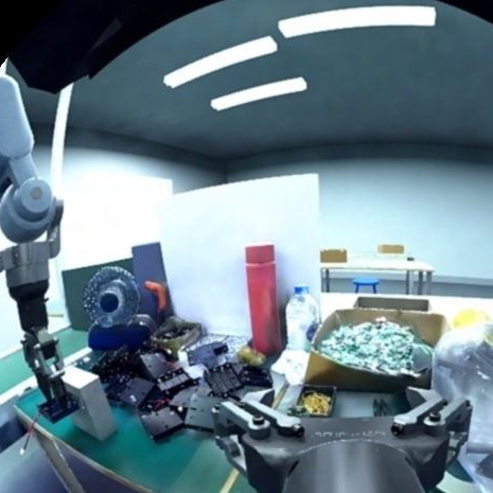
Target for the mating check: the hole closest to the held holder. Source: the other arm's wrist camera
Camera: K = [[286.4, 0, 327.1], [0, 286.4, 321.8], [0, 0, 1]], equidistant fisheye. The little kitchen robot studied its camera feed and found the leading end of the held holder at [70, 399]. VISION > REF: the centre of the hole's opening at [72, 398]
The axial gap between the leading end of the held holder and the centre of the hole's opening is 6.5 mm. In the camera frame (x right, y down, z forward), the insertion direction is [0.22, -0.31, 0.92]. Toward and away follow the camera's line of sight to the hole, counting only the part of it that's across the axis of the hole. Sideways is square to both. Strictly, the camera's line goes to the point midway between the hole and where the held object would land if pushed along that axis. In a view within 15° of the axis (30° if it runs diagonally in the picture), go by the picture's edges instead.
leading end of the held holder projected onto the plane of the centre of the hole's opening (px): [73, 397]
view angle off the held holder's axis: 70 degrees
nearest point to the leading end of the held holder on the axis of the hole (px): [70, 399]
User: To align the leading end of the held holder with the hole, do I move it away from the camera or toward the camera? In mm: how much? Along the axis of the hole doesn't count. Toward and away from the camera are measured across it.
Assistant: Can't tell exactly from this view: somewhere between 15.0 mm toward and 12.0 mm away. I'd look again from closer, or from another side.
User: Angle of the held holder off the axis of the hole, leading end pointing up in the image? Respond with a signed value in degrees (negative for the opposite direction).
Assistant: -4
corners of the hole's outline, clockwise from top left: [62, 388], [79, 397], [84, 408], [67, 398]
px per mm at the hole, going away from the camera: 0.2
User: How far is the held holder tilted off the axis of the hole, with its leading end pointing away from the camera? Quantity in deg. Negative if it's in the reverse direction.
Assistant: 2
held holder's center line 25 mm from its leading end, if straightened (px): [59, 406]
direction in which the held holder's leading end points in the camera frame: [0.21, -0.24, 0.95]
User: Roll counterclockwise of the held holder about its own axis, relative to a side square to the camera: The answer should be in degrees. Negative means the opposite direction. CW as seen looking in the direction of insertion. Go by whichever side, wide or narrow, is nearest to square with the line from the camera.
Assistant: -25
